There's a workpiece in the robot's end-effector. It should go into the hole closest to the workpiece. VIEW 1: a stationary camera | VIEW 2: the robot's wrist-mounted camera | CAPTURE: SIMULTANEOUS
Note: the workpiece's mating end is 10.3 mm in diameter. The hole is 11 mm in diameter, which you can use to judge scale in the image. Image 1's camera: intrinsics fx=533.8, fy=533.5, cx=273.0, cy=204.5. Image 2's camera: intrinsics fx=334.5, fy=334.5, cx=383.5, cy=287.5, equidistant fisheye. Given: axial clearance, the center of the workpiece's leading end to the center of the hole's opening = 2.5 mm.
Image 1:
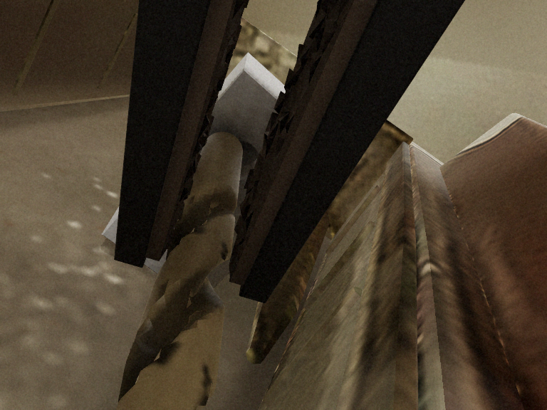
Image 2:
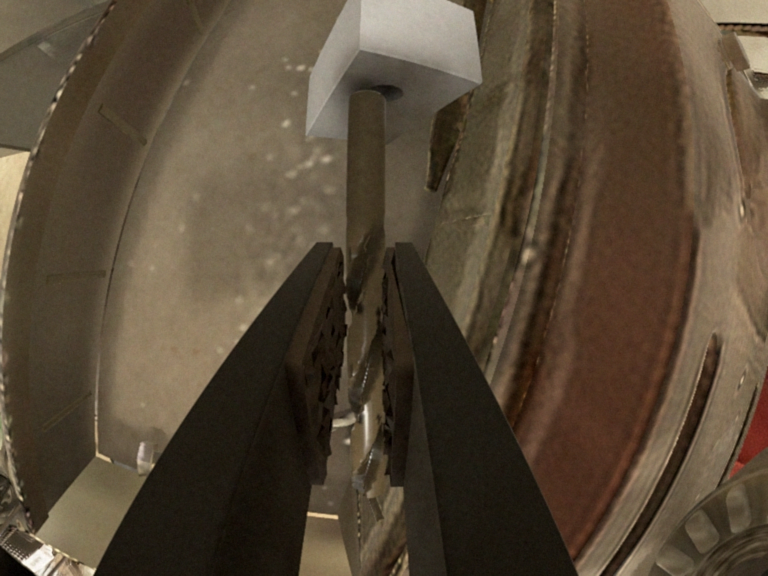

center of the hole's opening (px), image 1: (239, 160)
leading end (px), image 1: (222, 150)
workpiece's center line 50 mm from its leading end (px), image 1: (202, 236)
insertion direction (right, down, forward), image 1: [-0.01, -0.41, 0.91]
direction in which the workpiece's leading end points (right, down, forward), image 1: [-0.02, -0.39, 0.92]
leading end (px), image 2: (366, 97)
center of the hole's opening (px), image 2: (384, 93)
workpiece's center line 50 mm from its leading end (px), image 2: (365, 274)
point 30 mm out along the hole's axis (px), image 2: (384, 191)
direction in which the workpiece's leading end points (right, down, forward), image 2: [0.00, -1.00, -0.07]
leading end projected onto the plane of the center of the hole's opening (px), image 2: (367, 90)
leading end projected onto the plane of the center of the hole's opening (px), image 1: (223, 147)
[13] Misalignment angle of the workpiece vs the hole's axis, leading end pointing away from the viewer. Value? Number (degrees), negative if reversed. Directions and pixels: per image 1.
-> +1
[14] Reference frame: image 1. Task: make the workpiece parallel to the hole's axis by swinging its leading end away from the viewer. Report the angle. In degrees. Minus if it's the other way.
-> -1
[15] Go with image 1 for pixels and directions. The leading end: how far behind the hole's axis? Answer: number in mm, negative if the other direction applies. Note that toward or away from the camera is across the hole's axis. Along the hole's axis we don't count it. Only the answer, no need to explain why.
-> -3
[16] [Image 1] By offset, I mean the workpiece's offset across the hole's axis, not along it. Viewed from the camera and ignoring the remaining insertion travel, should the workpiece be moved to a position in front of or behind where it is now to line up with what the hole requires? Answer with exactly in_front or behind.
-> behind
